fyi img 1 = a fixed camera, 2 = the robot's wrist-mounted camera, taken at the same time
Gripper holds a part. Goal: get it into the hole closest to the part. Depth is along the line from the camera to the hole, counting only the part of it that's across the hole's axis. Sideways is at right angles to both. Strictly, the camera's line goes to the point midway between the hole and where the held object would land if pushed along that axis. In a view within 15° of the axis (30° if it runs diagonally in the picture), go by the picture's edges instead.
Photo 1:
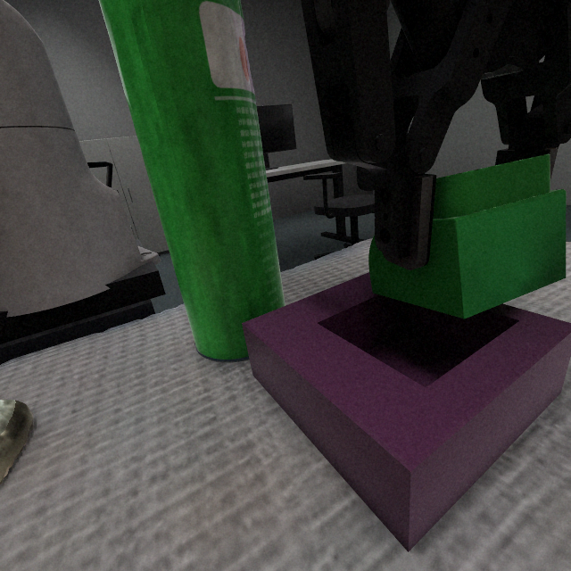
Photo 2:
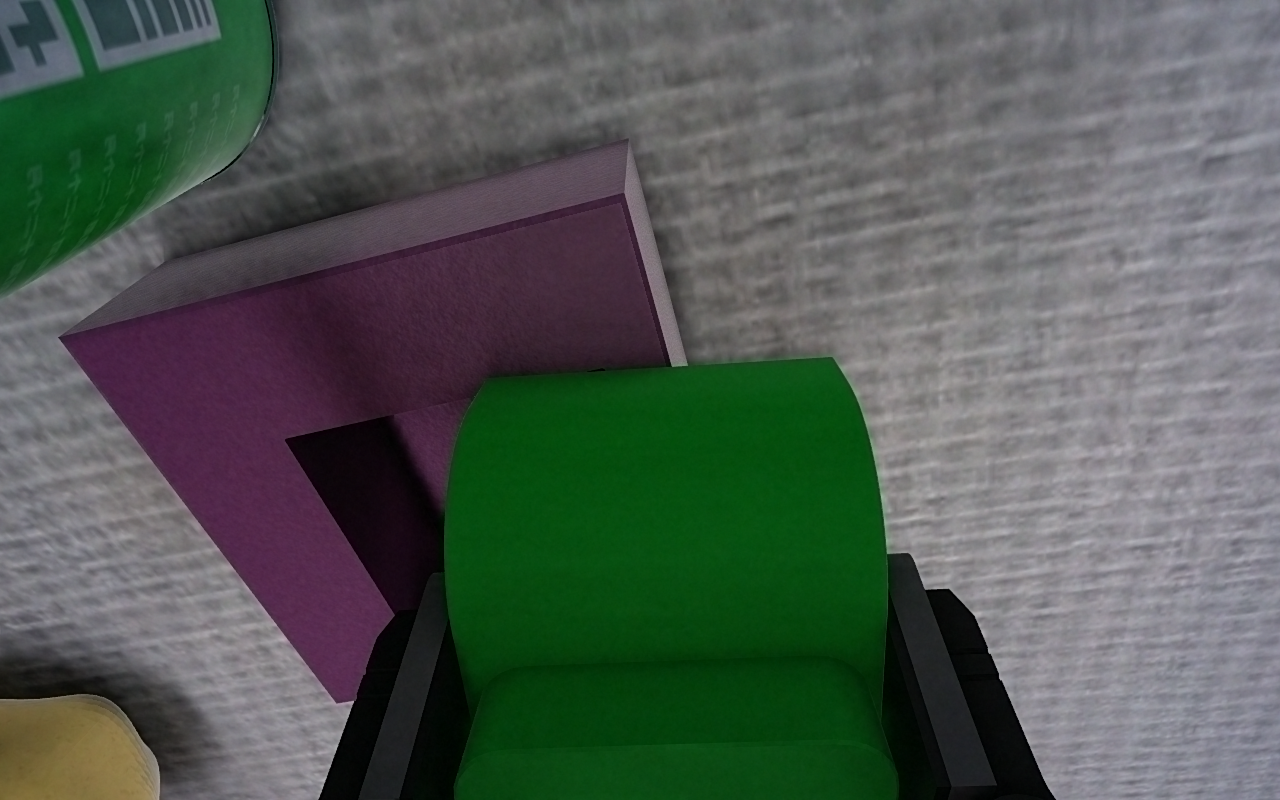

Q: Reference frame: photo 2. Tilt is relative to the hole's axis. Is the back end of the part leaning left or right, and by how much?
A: Left, 2.8°
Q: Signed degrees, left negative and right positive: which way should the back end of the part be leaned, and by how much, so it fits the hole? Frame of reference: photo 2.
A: +2.8°
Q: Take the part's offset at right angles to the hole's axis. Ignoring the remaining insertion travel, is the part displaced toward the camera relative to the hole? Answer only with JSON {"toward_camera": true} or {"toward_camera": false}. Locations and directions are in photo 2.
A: {"toward_camera": true}
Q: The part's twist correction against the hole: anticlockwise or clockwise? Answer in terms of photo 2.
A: The twist correction is anticlockwise.
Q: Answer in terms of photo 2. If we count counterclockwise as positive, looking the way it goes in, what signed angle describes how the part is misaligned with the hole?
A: -9.9°
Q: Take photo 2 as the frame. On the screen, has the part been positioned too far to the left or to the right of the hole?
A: It has been positioned too far to the right.
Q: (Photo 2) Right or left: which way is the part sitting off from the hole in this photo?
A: right
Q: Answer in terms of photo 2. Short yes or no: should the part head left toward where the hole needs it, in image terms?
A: Yes
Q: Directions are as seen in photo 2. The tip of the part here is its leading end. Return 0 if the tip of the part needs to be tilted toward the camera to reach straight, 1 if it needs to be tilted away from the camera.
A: 0
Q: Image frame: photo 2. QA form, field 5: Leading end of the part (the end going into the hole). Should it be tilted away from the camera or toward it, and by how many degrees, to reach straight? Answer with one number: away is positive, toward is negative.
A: -9.6°
